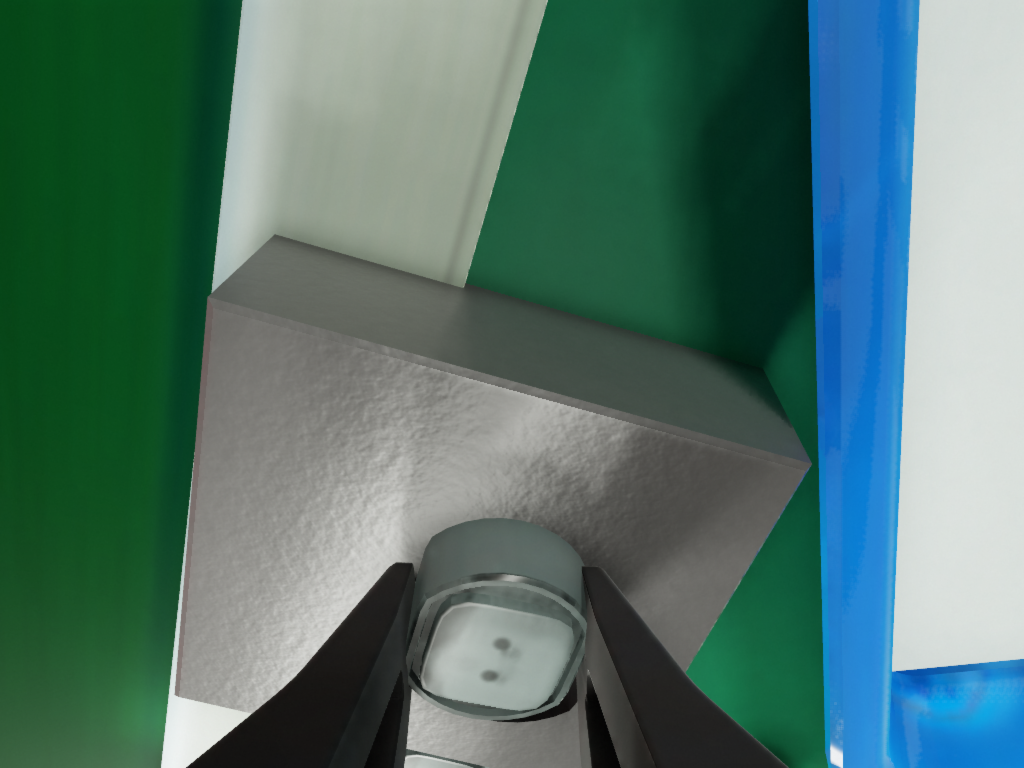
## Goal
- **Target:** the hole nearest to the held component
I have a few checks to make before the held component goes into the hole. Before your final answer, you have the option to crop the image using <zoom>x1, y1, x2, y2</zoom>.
<zoom>260, 228, 800, 768</zoom>
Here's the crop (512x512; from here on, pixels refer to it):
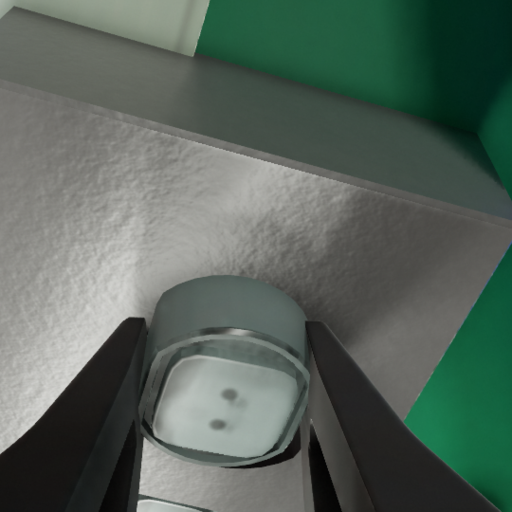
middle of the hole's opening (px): (232, 406)
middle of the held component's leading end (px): (224, 339)
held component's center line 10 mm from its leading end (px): (223, 388)
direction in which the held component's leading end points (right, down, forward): [-0.01, -0.48, 0.88]
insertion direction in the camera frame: [0.05, -0.49, 0.87]
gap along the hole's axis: 0.7 mm
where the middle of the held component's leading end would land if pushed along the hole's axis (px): (224, 336)
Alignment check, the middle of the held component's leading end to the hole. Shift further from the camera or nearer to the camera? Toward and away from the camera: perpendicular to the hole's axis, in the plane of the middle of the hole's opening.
further
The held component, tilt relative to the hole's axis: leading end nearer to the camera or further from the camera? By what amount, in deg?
further, 1.0°
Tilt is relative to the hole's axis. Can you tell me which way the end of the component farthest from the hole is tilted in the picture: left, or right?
Right
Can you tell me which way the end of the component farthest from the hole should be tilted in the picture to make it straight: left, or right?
Left
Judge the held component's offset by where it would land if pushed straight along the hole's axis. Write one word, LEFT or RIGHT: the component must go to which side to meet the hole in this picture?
RIGHT
